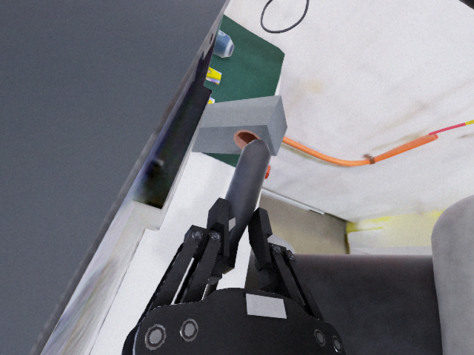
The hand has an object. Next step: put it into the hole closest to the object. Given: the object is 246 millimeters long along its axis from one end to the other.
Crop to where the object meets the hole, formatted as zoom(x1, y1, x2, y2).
zoom(200, 70, 350, 220)
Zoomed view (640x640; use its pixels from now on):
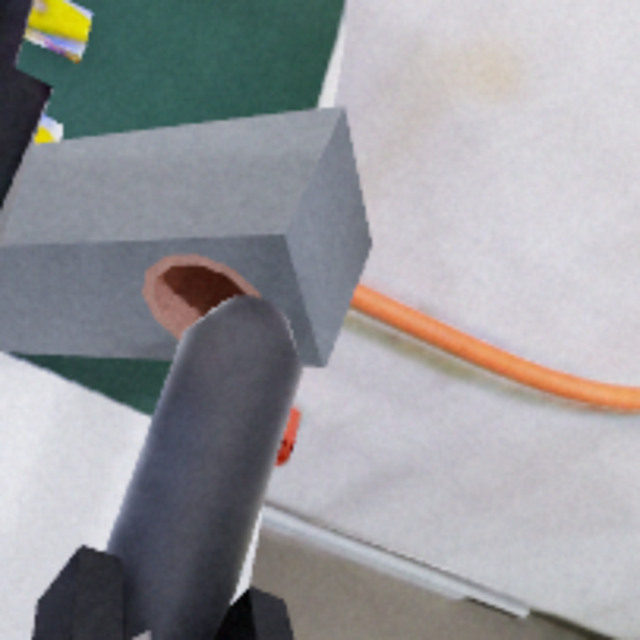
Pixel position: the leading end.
(253, 319)
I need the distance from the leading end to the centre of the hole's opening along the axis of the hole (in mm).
14 mm
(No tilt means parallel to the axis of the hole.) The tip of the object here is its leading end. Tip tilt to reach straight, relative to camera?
4° away from the camera.
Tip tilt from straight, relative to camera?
4° toward the camera.
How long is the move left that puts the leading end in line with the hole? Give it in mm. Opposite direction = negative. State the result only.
+10
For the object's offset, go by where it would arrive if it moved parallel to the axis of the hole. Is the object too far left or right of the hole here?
right
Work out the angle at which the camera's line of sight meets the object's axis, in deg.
54 degrees
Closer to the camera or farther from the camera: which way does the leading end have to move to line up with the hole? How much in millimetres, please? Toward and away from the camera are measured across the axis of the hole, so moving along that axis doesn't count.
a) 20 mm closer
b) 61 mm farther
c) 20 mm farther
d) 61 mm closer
c
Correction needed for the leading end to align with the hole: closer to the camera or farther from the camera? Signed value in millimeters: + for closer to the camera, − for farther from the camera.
-20
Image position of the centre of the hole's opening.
(204, 306)
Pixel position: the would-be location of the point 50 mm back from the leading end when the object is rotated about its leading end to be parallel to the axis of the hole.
(154, 537)
